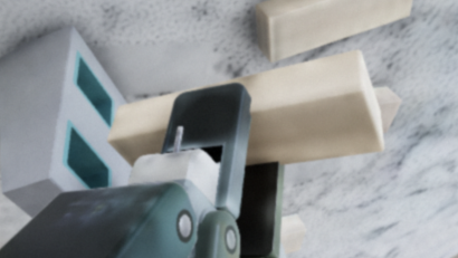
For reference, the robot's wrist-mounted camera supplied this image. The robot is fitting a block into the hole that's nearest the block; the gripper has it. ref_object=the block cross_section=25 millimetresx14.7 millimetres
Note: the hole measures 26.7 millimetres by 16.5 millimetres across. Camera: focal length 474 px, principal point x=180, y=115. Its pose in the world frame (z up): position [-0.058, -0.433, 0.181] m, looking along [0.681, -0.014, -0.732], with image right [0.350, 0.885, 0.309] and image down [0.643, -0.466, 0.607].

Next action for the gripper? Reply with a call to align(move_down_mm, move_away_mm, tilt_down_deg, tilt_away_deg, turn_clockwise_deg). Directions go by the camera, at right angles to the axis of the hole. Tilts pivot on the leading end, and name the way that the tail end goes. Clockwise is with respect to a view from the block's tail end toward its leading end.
align(2.4, 3.2, -6, 15, -2)
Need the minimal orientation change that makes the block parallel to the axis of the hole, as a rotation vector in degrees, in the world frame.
[-15, 1, -6]
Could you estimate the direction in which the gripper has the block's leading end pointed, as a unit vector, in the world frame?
[0.13, -0.86, -0.50]
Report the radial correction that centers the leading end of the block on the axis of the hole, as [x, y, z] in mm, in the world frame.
[4.0, 0.2, -0.4]
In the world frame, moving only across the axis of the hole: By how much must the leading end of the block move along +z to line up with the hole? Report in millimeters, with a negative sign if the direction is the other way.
-0.4
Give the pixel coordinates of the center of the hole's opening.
x=89, y=167
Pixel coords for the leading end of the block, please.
x=132, y=145
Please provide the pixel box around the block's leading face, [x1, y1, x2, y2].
[105, 105, 156, 184]
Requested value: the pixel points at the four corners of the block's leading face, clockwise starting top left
x=117, y=105, x=156, y=149, x=147, y=184, x=105, y=141
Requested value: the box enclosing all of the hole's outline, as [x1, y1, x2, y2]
[66, 126, 108, 206]
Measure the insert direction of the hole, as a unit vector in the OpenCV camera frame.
[-0.93, 0.31, 0.22]
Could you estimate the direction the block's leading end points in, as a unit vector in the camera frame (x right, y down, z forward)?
[-0.87, 0.18, 0.47]
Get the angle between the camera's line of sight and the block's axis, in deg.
56°
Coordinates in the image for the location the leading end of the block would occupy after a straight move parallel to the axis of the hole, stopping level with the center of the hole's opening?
x=83, y=161
